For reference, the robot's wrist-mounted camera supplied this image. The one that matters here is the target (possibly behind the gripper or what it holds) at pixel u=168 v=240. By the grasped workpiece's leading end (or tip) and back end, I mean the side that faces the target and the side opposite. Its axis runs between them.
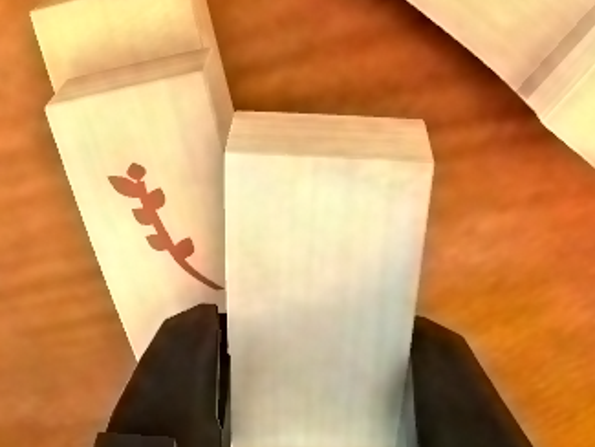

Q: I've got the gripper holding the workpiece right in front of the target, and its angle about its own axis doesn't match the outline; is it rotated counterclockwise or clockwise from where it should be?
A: It's rotated 13.9° clockwise from where it should be.

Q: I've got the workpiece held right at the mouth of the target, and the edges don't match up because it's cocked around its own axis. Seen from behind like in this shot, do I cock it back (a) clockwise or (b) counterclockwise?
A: b

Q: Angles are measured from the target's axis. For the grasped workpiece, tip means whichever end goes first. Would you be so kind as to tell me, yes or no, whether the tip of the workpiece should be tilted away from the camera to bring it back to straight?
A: Yes

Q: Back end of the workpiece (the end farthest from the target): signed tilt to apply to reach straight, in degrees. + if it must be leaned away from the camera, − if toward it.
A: -2.3°

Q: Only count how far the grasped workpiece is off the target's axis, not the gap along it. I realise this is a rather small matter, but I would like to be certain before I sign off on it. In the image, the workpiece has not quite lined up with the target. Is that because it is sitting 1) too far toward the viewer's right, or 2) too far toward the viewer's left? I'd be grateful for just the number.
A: 1

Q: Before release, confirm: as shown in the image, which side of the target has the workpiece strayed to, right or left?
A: Right
